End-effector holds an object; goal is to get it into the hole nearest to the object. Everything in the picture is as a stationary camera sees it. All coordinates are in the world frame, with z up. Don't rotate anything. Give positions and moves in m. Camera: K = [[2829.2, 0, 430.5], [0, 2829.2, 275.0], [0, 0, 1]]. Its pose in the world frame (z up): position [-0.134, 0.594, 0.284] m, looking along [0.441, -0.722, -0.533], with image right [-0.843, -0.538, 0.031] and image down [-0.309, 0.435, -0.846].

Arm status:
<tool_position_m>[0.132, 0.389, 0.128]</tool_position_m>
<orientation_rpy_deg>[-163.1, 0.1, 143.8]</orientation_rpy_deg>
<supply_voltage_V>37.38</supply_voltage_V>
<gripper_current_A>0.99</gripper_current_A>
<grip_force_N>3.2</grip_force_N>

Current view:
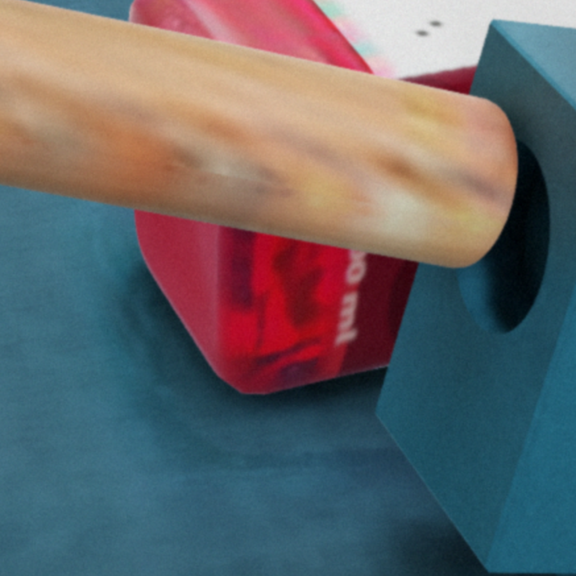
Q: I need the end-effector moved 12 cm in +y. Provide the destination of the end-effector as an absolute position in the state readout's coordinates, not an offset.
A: [0.132, 0.509, 0.128]

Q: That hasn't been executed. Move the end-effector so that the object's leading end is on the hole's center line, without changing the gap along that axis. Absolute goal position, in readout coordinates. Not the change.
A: [0.126, 0.395, 0.124]
